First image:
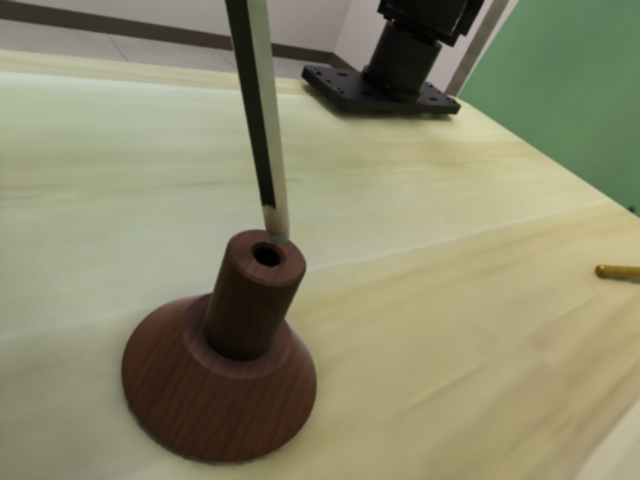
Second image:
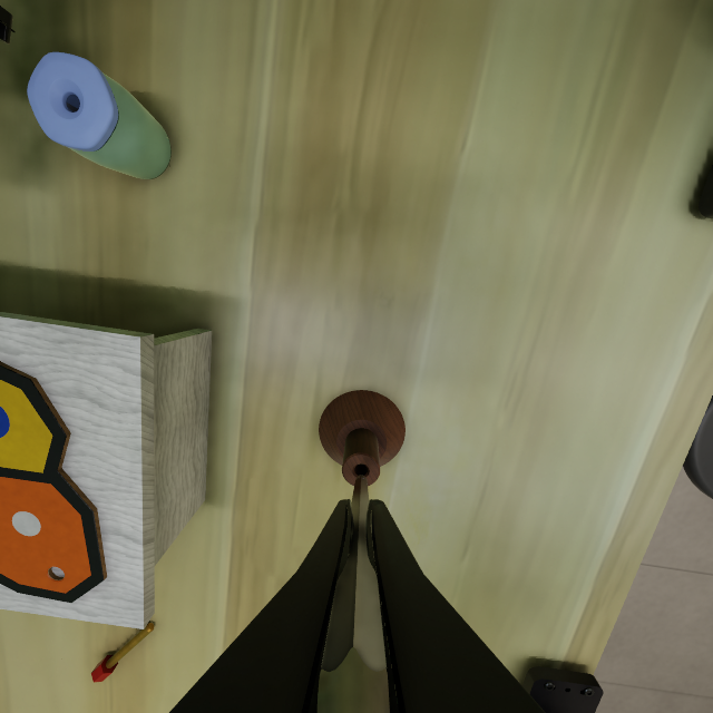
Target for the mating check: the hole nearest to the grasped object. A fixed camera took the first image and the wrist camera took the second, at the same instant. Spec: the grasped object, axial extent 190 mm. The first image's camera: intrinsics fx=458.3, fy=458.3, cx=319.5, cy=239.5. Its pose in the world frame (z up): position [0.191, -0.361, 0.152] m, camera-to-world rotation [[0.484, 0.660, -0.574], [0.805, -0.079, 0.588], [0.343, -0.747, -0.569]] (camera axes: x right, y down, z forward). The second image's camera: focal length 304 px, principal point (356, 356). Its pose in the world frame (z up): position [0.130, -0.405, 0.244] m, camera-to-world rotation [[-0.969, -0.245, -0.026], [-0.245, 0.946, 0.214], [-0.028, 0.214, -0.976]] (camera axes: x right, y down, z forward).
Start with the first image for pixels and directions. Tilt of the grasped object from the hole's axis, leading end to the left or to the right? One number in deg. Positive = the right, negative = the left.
16
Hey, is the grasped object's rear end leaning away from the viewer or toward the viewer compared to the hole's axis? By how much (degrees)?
23° toward
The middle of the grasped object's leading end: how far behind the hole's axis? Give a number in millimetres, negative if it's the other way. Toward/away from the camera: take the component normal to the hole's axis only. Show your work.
The first image: leading end at (279, 237), hole at (268, 254)
The second image: leading end at (361, 480), hole at (361, 471)
Let g be the gap along the axis, d the offset away from the first image's camera, and s the offset to the right in the first image
s ≈ 1.4 mm
In the first image it looks 5.9 mm out along the axis: 0.78 g + 0.63 d = 5.9
In the second image it looks 0.4 mm across the axis (right is positive): 0.61 d - 0.8 s = 0.4
Solving: g = 5.6 mm, d = 2.5 mm
Final answer: 2.5
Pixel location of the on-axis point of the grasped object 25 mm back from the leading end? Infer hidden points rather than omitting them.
(271, 185)
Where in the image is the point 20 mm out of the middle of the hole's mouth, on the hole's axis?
(287, 203)
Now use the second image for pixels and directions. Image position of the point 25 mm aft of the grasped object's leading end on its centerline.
(361, 485)
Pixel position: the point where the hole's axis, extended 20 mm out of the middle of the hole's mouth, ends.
(360, 490)
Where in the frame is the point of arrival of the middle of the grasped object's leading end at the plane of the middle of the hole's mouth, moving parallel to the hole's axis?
(361, 474)
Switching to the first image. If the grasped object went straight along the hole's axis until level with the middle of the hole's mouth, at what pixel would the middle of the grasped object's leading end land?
(274, 251)
